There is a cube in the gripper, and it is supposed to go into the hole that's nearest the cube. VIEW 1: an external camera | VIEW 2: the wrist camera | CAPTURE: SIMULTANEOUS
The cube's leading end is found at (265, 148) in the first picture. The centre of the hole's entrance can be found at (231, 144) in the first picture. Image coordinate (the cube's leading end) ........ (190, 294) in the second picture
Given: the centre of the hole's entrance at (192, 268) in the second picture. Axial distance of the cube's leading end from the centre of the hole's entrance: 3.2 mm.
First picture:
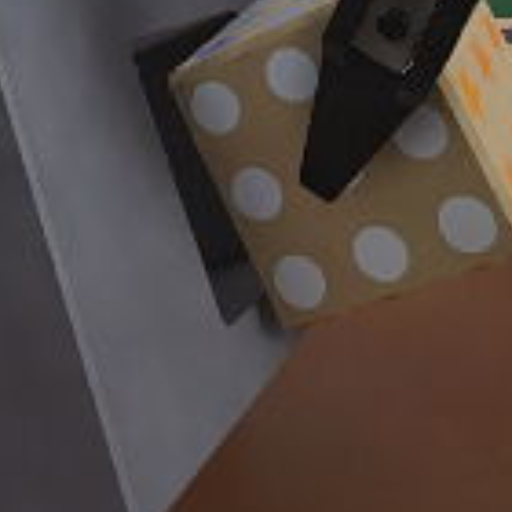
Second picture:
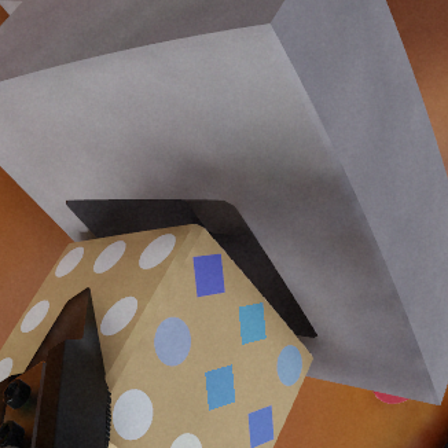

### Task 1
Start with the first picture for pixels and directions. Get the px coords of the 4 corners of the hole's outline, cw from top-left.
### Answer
(126, 41), (236, 8), (321, 232), (226, 331)
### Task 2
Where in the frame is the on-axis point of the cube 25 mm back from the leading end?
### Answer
(363, 108)
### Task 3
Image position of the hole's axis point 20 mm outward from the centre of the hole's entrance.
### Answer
(312, 113)
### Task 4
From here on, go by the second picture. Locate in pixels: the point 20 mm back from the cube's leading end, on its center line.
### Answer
(156, 357)
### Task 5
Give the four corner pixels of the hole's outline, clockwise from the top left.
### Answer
(61, 200), (230, 200), (320, 339), (166, 313)
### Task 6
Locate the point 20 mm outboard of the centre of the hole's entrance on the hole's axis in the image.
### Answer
(157, 333)
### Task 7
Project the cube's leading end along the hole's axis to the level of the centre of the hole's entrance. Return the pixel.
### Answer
(195, 285)
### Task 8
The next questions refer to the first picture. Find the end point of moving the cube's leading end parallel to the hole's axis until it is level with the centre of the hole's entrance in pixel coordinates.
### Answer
(253, 153)
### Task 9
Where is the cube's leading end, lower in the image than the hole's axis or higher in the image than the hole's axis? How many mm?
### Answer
3.1 mm lower
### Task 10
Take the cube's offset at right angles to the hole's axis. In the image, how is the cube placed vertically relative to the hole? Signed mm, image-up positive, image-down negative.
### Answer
-3.1 mm
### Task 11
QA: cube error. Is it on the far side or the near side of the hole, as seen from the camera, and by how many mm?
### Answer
Far side, 8.5 mm
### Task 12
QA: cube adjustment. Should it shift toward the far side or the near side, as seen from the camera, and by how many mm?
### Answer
Near side, 8.5 mm
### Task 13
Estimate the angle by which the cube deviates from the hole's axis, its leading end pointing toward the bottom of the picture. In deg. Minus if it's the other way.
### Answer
0.9
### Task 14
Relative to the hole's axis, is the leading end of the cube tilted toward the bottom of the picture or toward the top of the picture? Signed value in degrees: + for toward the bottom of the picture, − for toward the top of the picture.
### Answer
0.9
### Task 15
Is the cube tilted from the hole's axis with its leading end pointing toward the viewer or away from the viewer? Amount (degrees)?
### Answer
2.8° away
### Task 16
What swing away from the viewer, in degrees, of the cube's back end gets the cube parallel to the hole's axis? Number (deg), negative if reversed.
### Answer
2.8
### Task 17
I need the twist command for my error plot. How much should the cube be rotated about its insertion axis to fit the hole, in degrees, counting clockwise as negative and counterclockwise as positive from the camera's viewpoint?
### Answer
-10.0°
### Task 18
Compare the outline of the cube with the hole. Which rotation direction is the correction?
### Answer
Clockwise
